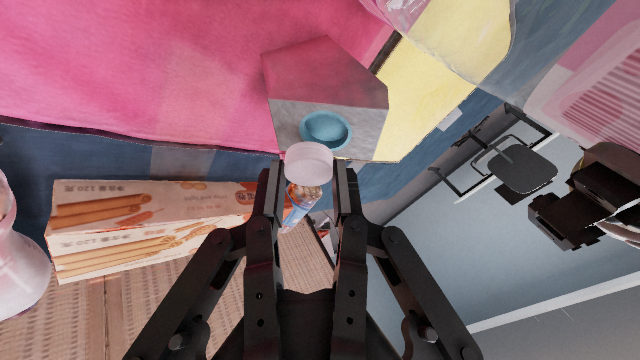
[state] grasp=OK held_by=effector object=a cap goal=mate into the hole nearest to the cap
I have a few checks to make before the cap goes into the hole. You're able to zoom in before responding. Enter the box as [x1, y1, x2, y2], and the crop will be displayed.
[260, 100, 360, 200]
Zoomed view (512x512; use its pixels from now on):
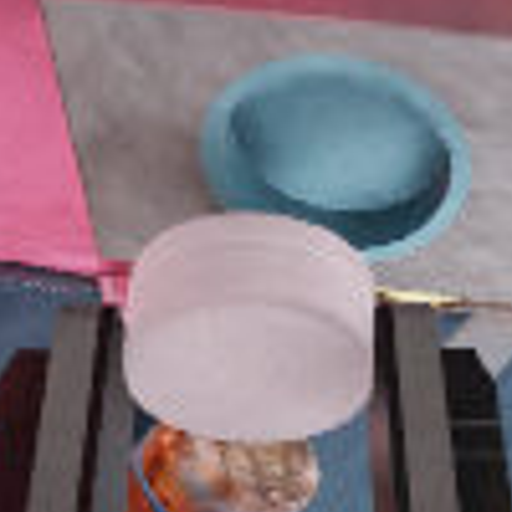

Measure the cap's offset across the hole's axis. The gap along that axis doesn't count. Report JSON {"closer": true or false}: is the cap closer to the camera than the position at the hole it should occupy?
{"closer": false}

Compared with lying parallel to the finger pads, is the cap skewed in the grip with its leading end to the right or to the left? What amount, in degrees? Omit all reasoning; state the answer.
2° right

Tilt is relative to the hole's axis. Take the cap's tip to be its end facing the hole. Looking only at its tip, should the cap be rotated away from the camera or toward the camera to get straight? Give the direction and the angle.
Away from the camera, 3°

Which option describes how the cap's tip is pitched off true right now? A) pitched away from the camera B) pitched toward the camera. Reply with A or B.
B

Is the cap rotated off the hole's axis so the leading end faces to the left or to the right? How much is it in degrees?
8° left

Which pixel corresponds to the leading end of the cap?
(253, 291)

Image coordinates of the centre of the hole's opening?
(333, 169)

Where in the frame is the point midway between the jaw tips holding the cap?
(248, 384)

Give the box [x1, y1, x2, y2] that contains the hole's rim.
[218, 71, 451, 250]

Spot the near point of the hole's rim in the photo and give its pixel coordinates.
(355, 75)

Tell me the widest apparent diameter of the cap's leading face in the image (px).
244

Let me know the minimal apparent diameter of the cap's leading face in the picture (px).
145

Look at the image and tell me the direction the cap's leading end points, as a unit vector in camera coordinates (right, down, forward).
[0.01, -0.87, 0.50]

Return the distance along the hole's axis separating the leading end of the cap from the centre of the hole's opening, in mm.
23.3

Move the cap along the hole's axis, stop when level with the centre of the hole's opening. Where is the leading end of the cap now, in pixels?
(280, 171)

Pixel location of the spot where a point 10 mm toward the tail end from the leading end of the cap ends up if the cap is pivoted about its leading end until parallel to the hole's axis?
(239, 350)

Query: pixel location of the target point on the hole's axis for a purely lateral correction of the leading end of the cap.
(310, 290)
